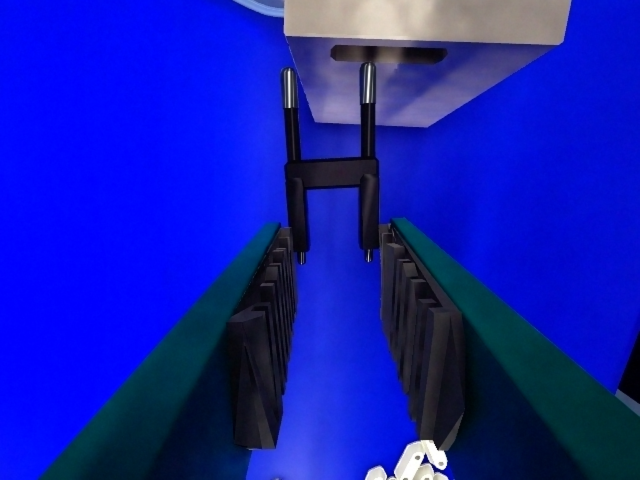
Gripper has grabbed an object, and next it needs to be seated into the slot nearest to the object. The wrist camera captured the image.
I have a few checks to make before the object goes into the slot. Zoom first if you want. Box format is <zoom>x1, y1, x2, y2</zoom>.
<zoom>120, 0, 500, 380</zoom>
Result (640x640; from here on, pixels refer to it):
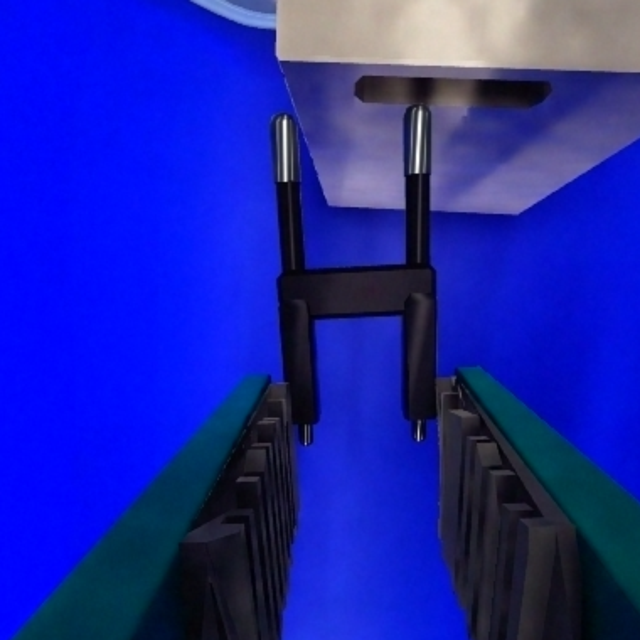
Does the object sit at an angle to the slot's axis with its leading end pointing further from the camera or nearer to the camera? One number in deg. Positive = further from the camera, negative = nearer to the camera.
-5
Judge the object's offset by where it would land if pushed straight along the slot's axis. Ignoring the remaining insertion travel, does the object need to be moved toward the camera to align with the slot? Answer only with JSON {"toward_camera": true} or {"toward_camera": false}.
{"toward_camera": false}
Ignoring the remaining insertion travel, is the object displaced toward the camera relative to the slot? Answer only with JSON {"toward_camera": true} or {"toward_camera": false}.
{"toward_camera": true}
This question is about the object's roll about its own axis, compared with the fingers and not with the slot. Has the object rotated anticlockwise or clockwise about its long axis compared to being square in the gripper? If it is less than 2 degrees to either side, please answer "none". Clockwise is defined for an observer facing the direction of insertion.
none
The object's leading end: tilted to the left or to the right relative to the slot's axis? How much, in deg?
Left, 6 degrees
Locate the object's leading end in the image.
x=349, y=108
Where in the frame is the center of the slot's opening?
x=449, y=93
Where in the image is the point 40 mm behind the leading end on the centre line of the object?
x=360, y=388
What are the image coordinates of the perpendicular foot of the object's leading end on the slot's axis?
x=447, y=123
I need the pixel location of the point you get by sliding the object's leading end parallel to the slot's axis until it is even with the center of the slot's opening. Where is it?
x=351, y=76
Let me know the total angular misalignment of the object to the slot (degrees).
8 degrees
